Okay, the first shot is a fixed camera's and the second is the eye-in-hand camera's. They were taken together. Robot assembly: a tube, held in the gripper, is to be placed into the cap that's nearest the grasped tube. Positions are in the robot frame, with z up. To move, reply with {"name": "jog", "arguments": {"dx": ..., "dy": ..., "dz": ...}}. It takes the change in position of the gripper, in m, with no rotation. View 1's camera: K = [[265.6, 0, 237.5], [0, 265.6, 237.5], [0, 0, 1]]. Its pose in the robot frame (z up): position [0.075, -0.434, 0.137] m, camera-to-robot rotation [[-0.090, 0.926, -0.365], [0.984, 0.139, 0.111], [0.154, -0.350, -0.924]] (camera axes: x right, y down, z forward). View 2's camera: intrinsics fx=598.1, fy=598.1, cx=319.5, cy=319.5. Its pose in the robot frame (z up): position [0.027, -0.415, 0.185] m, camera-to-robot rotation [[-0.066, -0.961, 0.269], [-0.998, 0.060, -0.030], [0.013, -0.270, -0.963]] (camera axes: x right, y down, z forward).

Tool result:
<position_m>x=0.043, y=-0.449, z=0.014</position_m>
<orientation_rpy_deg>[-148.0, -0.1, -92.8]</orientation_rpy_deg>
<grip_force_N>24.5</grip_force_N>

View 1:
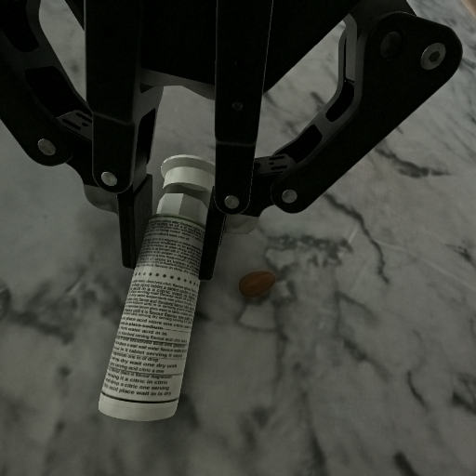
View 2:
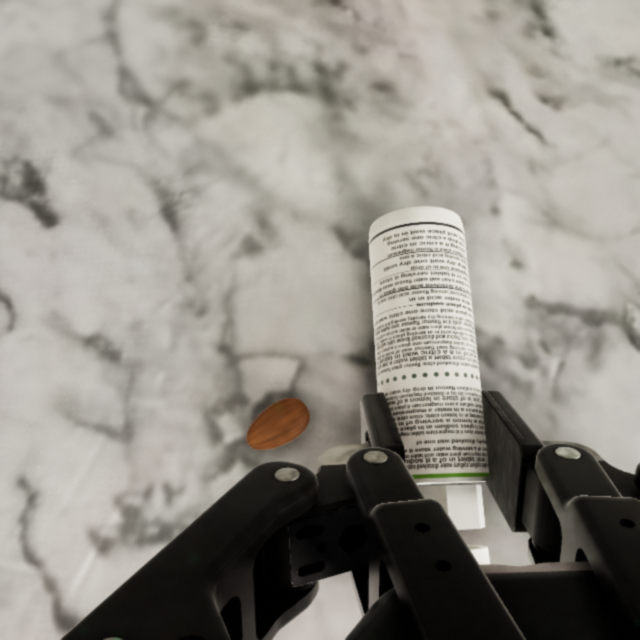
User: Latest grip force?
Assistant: 24.5 N
